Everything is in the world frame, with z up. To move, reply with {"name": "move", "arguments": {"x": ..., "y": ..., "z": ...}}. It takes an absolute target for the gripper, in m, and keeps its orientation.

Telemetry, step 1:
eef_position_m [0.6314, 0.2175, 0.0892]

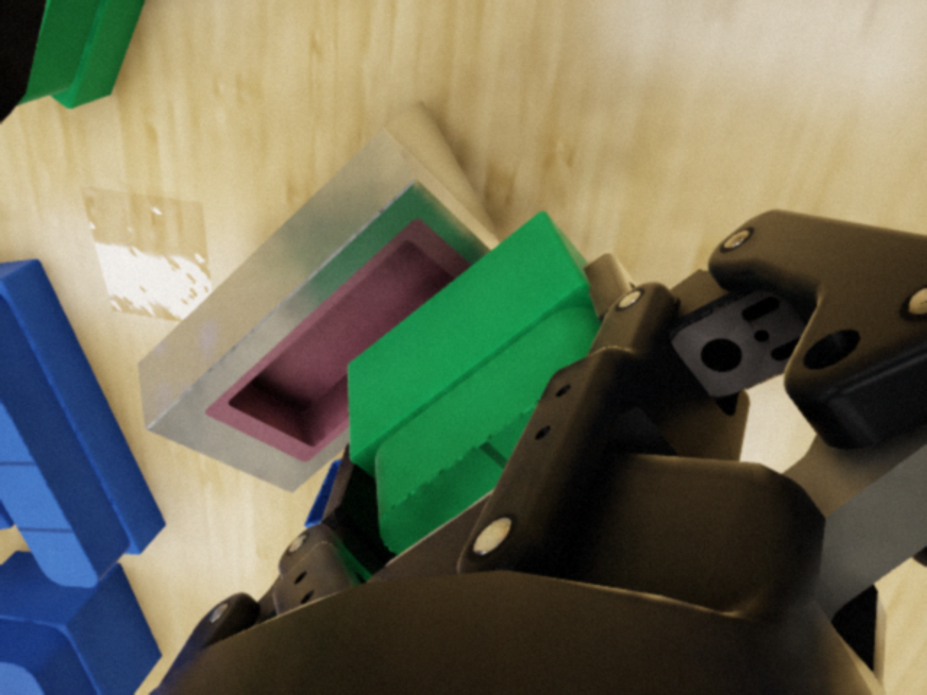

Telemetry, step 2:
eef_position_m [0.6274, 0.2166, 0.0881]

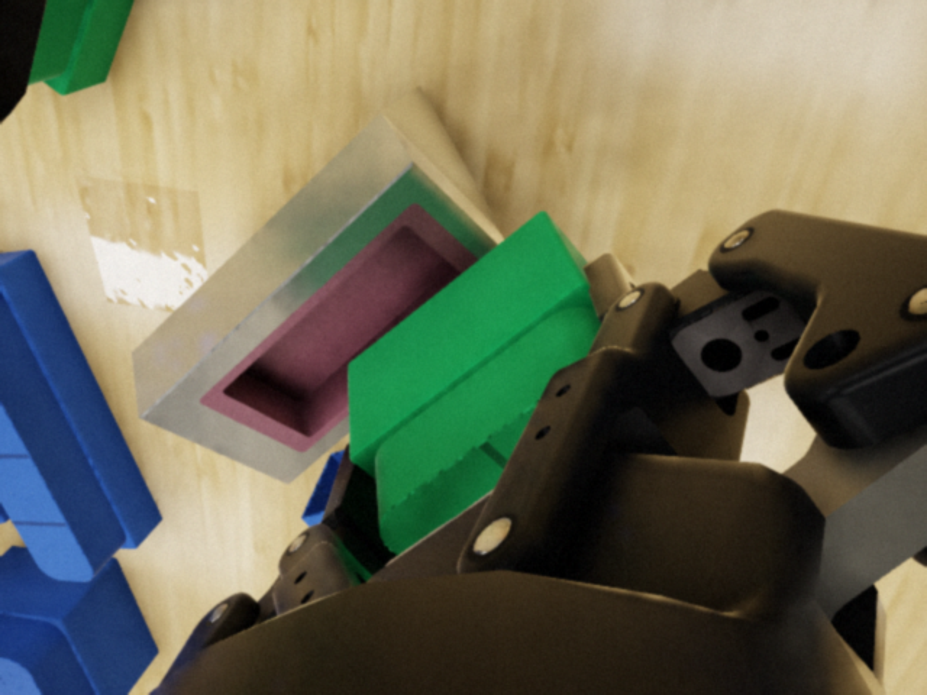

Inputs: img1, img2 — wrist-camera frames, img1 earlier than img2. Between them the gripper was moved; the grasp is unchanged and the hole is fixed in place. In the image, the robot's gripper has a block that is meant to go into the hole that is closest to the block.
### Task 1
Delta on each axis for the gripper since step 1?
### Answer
[-0.0040, -0.0009, -0.0011]
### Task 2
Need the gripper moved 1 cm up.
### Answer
{"name": "move", "arguments": {"x": 0.6274, "y": 0.2166, "z": 0.0981}}
